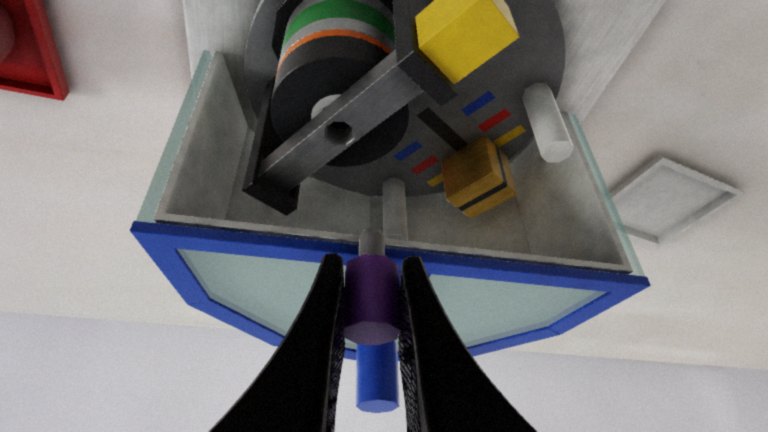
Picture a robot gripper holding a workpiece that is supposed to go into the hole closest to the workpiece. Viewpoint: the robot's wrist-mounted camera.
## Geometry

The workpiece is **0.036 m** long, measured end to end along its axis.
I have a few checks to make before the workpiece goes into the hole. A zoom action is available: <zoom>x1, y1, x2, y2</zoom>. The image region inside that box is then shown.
<zoom>260, 60, 560, 360</zoom>
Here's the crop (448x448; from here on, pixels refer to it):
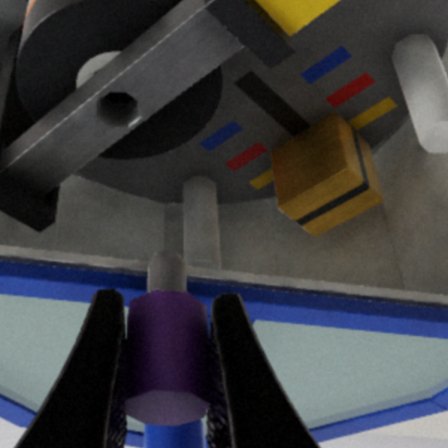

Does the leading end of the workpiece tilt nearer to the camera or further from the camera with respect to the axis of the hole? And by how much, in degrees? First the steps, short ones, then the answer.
Leading end at [166, 256]
30 mm back along its center line: [166, 380]
If it were straight, that would be at [167, 379]
The difference has a component of 1.2 px further from the camera
At about 2.38 px/mm, that's 1.2 / 2.38 = 0.5 mm
Its tail end leans asin(0.5 / 30) = 1° that way, so its leading end points nearer to the camera
=> Nearer, 1°

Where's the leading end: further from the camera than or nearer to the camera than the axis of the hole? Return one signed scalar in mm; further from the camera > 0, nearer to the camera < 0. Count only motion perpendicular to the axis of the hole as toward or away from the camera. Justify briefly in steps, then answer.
Leading end at [166, 256], hole at [118, 109]
Gap along the axis ≈ 36.7 mm
Pushed straight in, it lands at [166, 141]
Its miss has a component of 29.6 px further from the camera
Scale that way ≈ 2.99 px/mm
Offset = 29.6 / 2.99 = 9.9 mm
=> 9.9

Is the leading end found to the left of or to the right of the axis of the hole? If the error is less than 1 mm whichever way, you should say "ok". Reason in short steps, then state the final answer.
Leading end at [166, 256], hole at [118, 109]
Gap along the axis ≈ 36.7 mm
Pushed straight in, it lands at [166, 141]
Its miss has a component of 48.7 px to the right
Scale that way ≈ 4.03 px/mm
Offset = 48.7 / 4.03 = 12.1 mm
=> Right

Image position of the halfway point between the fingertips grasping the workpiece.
[166, 331]

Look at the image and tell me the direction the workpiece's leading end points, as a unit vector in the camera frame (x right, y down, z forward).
[-0.01, -0.79, 0.61]

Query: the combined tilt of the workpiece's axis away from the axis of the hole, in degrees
1°
